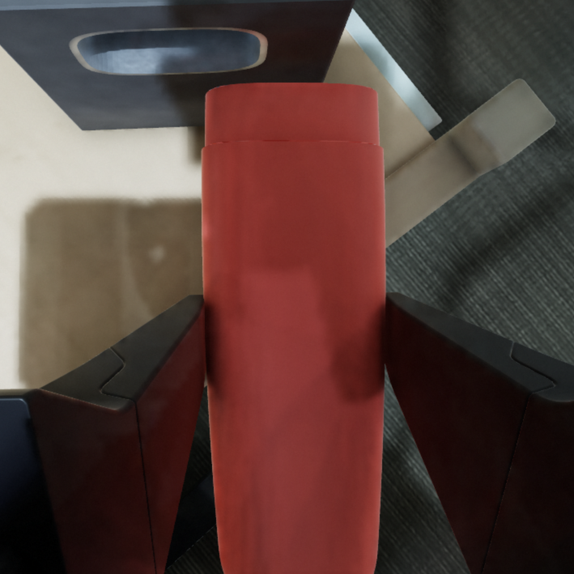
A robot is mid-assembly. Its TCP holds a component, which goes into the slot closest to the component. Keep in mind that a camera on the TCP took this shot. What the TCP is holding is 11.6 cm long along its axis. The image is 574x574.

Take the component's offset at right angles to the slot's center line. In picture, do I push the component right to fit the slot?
No
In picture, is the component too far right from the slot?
Yes
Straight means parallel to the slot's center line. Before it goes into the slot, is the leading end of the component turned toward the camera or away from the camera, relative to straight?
away
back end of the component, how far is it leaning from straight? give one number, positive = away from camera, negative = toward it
-2°
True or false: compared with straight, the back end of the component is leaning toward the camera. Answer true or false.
true
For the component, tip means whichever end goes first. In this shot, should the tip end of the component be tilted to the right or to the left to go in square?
It should be tilted to the left.
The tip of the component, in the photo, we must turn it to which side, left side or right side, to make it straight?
left
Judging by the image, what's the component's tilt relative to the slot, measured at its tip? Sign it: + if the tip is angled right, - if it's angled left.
3°
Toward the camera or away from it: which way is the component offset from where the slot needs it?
Toward
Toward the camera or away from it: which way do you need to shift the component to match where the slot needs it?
Away
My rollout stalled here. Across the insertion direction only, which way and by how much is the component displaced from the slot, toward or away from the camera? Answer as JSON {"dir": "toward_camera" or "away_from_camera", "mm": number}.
{"dir": "toward_camera", "mm": 1.0}
